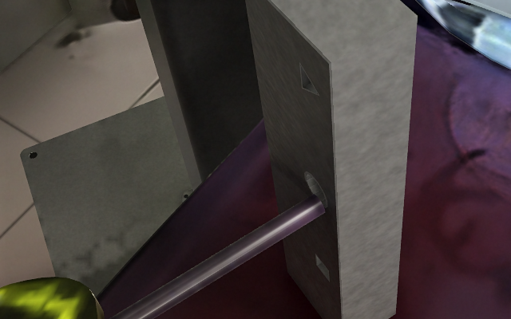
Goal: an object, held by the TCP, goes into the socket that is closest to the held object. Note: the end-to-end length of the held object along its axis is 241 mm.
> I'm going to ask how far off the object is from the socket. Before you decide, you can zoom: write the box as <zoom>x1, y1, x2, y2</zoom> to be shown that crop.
<zoom>250, 160, 350, 260</zoom>
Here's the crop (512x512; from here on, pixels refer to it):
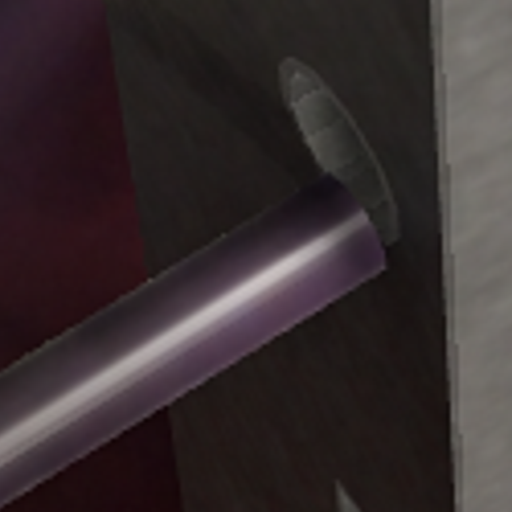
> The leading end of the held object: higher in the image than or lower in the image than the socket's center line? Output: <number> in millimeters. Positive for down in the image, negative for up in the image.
4.7
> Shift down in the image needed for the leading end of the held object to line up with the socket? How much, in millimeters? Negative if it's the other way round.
-4.7
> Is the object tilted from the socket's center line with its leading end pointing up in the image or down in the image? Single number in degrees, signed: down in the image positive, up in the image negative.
-3
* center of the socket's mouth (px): [338, 151]
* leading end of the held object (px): [354, 220]
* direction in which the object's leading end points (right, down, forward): [0.82, -0.52, 0.23]
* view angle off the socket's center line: 74 degrees
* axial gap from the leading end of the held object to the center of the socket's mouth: 1.1 mm
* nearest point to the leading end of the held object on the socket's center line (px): [325, 159]
